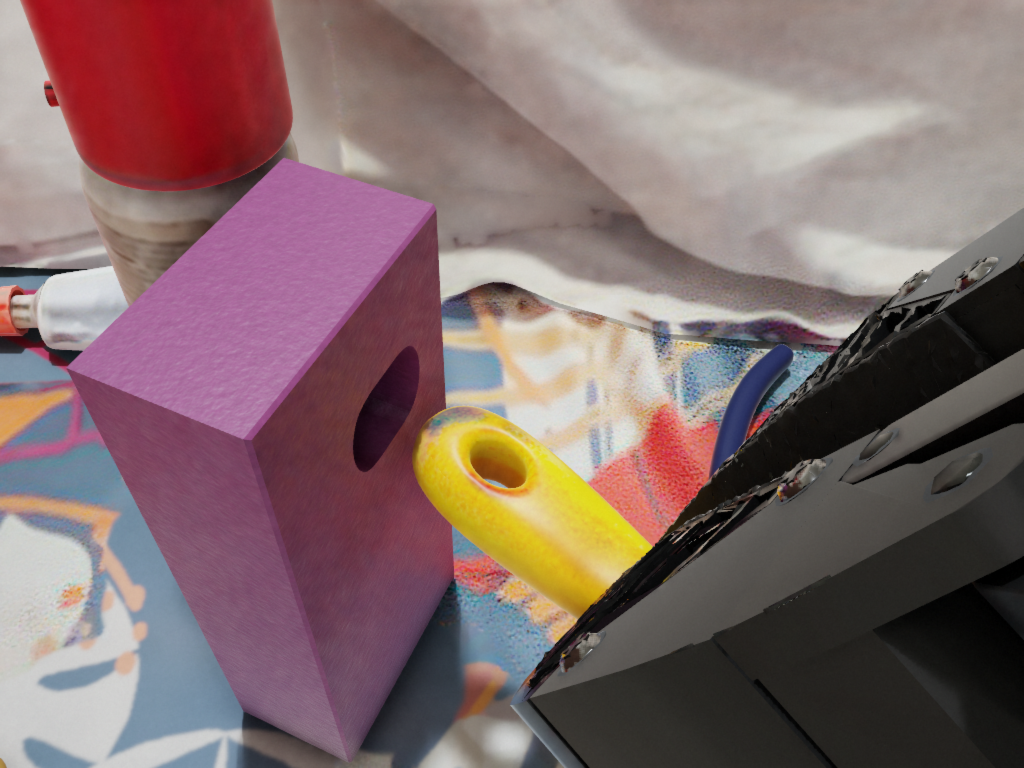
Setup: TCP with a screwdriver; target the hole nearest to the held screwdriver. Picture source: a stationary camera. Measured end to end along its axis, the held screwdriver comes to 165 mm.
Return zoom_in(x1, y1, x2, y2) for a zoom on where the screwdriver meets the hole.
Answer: zoom_in(300, 200, 730, 630)
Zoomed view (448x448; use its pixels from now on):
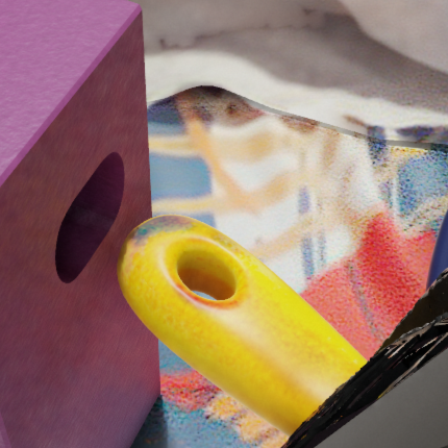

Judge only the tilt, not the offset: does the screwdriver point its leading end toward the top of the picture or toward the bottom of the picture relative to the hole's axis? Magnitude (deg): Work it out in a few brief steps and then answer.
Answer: Leading end at (130, 234)
30 mm back along its center line: (271, 351)
If it were straight, that would be at (304, 300)
The difference has a component of 59.0 px toward the bottom of the picture
At about 6.63 px/mm, that's 59.0 / 6.63 = 8.9 mm
Its tail end leans asin(8.9 / 30) = 17° that way, so its leading end points toward the top of the picture
Final answer: up, 17°

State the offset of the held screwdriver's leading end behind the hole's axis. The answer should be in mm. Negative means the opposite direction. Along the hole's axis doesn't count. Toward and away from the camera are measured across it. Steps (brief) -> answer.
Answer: Leading end at (130, 234), hole at (91, 217)
Gap along the axis ≈ 2.0 mm
Pushed straight in, it lands at (119, 230)
Its miss has a component of 30.7 px away from the viewer
Scale that way ≈ 2.24 px/mm
Offset = 30.7 / 2.24 = 13.7 mm
Final answer: 13.7

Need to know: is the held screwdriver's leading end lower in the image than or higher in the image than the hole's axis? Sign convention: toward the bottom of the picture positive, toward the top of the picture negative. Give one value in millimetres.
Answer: 0.4

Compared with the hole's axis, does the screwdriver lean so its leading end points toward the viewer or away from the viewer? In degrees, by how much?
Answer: away, 7°
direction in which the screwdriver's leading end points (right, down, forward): [-0.74, -0.57, 0.36]
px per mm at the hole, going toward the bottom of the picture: 6.8
